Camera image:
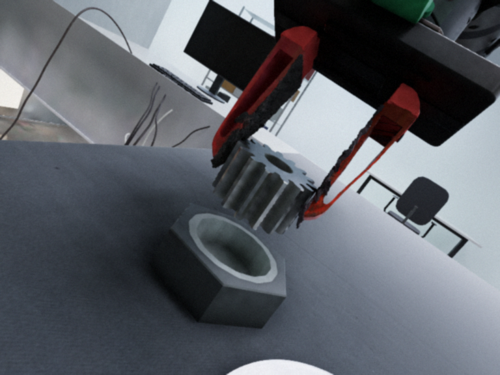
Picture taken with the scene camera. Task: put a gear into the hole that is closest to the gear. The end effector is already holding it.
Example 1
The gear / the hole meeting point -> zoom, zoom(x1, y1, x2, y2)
zoom(140, 150, 320, 330)
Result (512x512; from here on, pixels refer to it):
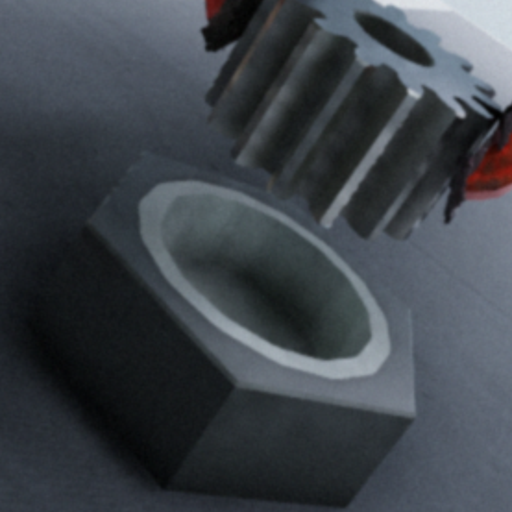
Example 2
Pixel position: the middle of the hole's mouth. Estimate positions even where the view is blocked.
[268, 270]
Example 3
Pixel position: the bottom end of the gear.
[313, 158]
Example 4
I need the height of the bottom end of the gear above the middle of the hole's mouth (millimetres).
22.5 mm
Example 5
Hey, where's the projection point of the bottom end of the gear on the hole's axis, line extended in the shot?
[335, 171]
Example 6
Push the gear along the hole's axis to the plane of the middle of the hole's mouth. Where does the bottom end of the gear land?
[247, 258]
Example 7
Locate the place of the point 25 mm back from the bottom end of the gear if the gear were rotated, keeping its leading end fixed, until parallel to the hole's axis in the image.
[393, 36]
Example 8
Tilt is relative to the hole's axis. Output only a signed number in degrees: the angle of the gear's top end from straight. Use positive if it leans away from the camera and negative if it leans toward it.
-4
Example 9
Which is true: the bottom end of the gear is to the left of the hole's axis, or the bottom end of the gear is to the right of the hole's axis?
Left
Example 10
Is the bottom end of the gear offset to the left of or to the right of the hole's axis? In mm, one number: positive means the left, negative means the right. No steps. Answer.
+4.4
